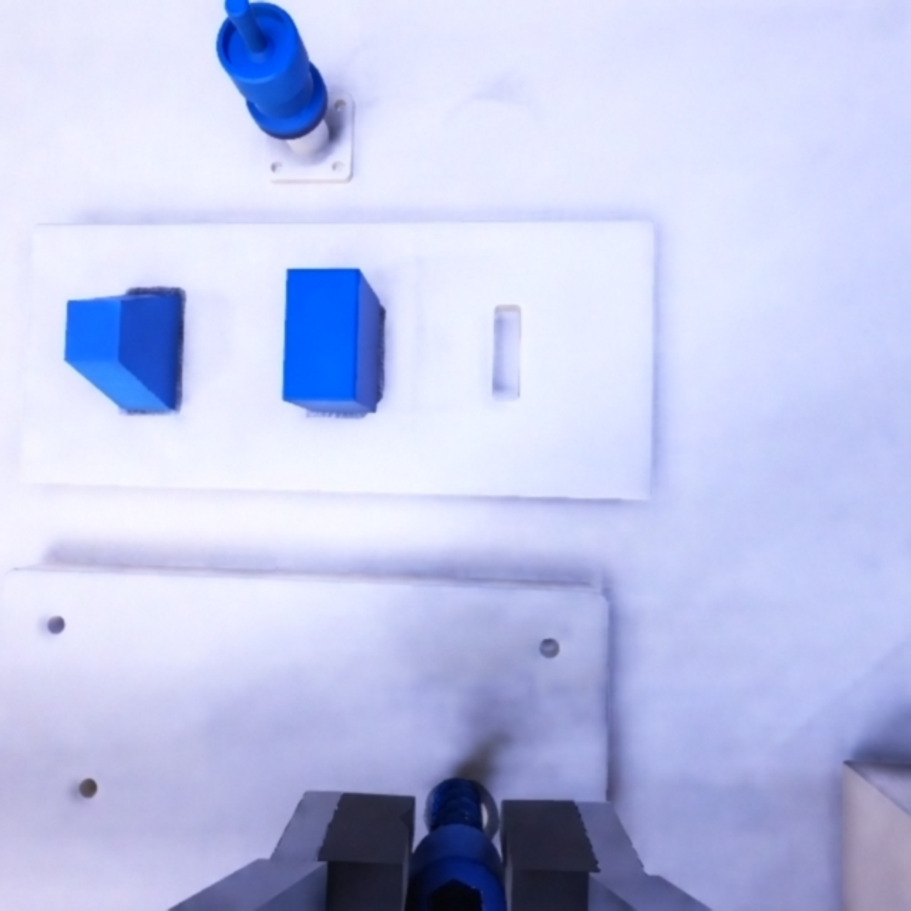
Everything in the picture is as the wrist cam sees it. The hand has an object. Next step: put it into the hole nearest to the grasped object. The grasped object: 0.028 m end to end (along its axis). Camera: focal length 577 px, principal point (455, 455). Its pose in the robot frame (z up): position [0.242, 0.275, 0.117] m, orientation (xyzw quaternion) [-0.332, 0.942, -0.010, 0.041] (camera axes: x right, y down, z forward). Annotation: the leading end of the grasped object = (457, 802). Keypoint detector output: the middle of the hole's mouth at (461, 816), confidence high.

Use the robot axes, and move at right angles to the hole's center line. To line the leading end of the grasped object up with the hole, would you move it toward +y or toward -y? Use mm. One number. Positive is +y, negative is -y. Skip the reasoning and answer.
3
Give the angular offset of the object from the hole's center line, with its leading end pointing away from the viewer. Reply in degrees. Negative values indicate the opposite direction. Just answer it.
5
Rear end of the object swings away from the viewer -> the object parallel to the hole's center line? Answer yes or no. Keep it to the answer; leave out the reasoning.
Yes
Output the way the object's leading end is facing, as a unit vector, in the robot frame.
[0.00, 0.11, -0.99]
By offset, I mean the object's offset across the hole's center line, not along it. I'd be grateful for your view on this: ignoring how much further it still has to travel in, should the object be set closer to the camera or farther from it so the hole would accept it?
farther
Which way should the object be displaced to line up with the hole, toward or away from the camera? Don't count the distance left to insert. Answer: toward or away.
away
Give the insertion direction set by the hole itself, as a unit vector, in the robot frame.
[0.00, 0.00, -1.00]
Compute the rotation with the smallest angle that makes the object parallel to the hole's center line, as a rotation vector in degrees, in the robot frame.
[-6, 0, 0]
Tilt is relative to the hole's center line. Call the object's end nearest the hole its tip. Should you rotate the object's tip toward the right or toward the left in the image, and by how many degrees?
Toward the right, 3°
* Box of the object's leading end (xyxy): [432, 776, 481, 828]
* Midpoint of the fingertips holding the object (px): (456, 844)
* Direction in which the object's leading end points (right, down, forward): [0.01, 0.13, 0.99]
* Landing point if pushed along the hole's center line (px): (458, 792)
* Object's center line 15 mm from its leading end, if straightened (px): (449, 861)
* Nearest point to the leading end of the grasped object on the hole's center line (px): (460, 827)
